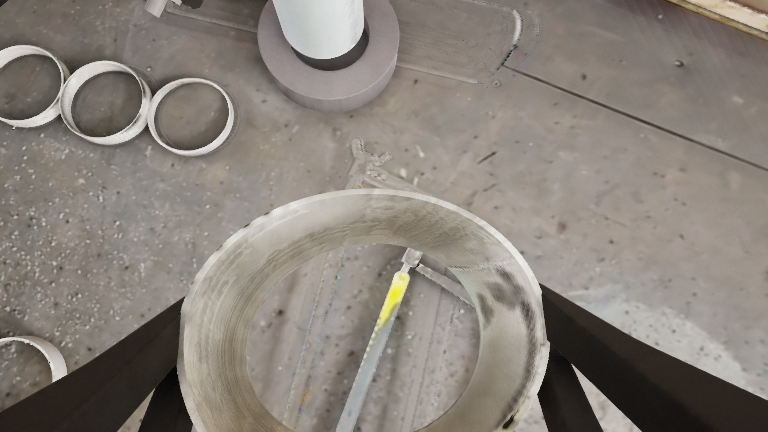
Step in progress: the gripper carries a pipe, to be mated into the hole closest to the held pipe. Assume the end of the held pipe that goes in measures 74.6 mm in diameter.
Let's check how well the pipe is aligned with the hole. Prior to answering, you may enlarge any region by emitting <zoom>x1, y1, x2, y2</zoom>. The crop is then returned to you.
<zoom>240, 0, 420, 180</zoom>
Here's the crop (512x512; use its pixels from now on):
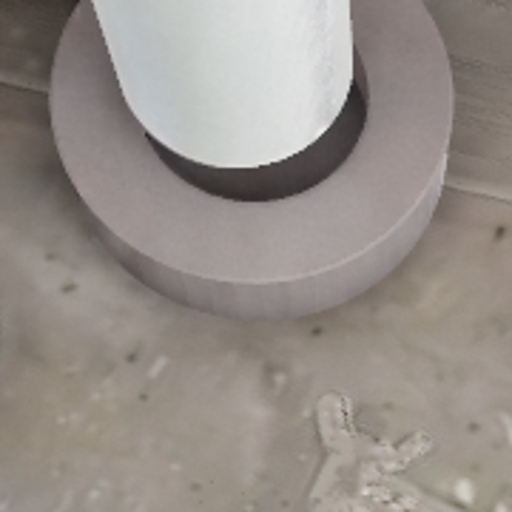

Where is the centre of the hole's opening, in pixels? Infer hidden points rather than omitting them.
[253, 93]

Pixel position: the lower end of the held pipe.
[236, 65]

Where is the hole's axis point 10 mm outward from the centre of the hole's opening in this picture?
[251, 75]

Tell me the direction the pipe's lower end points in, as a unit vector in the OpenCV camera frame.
[-0.01, 0.25, 0.97]

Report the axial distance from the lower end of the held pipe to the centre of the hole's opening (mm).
7.9 mm

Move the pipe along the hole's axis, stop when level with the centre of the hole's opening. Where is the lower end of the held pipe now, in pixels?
[238, 79]

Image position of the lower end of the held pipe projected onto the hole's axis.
[251, 79]

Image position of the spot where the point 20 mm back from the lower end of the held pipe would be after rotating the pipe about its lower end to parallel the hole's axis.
[231, 25]

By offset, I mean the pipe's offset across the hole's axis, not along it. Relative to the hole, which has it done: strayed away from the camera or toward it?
away

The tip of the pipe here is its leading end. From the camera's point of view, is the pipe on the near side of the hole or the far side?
The far side.

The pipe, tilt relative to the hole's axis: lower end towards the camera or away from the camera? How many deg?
Towards, 5°

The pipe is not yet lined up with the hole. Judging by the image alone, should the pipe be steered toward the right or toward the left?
Toward the right

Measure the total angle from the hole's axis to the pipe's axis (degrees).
5°
